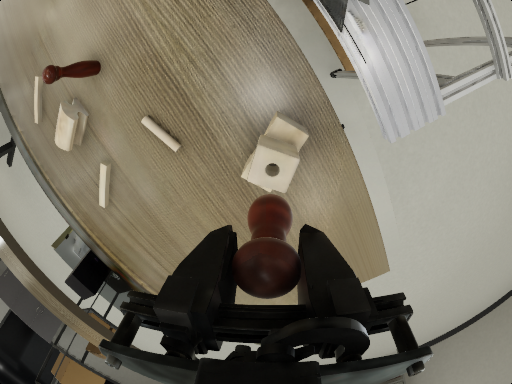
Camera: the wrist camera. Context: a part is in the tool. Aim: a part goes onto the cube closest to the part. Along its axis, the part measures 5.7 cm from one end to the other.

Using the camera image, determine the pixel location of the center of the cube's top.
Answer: (272, 170)

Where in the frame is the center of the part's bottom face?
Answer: (270, 212)

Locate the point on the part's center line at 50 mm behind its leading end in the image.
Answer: (266, 274)

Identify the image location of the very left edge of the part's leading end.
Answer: (249, 210)

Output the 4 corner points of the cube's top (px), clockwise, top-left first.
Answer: (257, 144), (301, 159), (285, 194), (245, 181)

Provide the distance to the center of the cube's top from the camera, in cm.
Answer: 15.1 cm

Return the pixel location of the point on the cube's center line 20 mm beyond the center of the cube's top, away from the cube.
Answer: (271, 184)

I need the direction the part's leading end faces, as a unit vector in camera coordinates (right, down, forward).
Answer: [0.09, -0.40, 0.91]

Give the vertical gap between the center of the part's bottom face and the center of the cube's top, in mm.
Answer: 33.6 mm

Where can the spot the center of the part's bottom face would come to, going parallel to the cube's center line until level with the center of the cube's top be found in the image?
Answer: (272, 184)

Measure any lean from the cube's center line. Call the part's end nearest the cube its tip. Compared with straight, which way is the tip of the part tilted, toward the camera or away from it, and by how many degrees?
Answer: Away from the camera, 6°

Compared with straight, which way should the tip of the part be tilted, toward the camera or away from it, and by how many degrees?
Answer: Toward the camera, 6°

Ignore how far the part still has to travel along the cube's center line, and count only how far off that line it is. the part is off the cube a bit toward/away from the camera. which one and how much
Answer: away, 10.9 mm

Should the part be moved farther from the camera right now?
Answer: No

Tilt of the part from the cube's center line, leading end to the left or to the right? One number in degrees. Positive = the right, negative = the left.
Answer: 0

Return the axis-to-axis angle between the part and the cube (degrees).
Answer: 6 degrees
